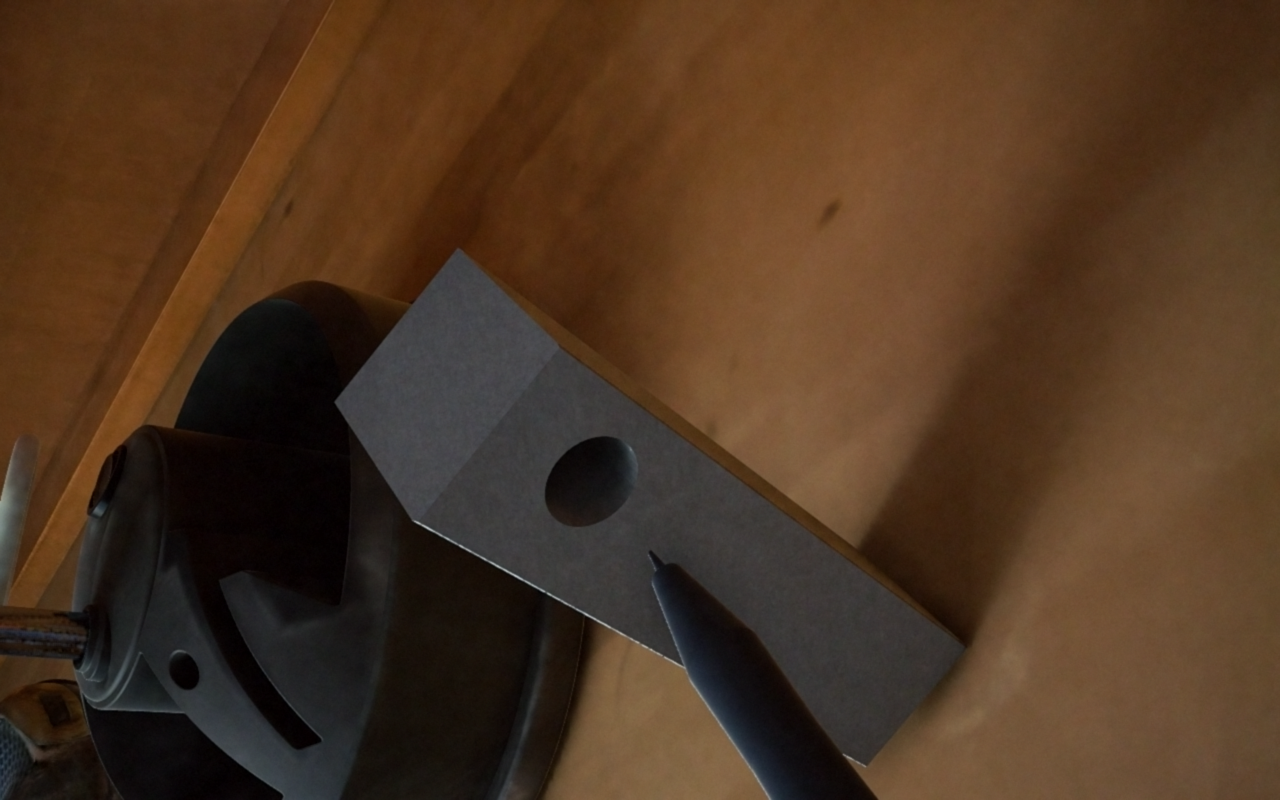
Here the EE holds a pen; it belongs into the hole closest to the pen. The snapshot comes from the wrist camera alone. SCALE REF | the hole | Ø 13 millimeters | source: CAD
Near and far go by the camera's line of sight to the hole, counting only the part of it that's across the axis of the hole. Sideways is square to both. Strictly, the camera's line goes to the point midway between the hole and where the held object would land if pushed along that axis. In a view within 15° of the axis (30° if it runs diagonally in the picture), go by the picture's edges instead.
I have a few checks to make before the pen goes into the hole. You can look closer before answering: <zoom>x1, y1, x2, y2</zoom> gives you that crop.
<zoom>500, 370, 850, 720</zoom>
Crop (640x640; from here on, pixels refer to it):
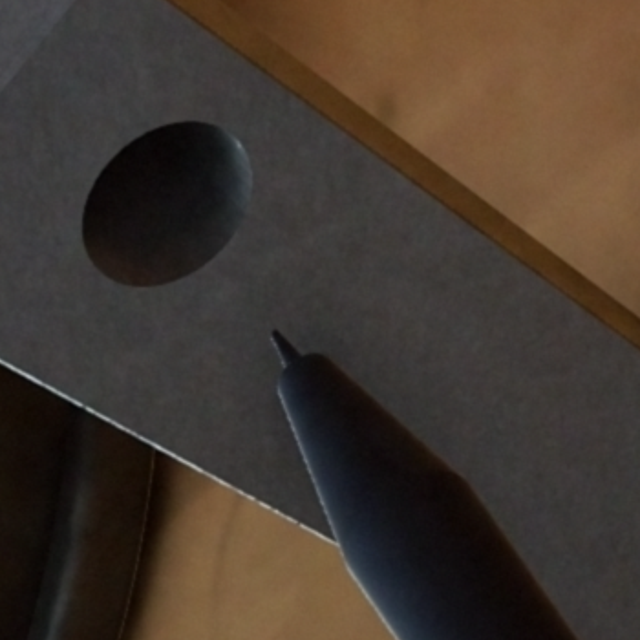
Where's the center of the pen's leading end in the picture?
(273, 331)
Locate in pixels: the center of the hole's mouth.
(168, 205)
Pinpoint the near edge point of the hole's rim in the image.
(119, 150)
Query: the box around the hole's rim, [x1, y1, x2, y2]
[82, 121, 251, 286]
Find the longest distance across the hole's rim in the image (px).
190 px
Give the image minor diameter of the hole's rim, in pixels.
142 px
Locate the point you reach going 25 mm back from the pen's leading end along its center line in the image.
(449, 585)
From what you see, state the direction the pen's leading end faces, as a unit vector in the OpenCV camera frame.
[-0.41, -0.50, 0.76]
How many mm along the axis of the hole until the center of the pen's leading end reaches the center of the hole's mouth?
10.5 mm
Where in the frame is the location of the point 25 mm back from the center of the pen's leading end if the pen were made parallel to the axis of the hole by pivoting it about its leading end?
(478, 559)
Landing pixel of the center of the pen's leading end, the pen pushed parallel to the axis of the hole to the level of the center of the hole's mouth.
(201, 252)
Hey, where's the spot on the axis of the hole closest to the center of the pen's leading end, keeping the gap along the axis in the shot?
(239, 284)
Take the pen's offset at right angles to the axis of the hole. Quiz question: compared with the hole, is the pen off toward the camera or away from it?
Away from it
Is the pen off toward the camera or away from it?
away
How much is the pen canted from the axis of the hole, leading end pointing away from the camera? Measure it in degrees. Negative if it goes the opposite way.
-0.2
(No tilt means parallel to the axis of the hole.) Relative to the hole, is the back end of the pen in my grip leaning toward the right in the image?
No
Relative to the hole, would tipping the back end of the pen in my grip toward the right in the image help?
Yes
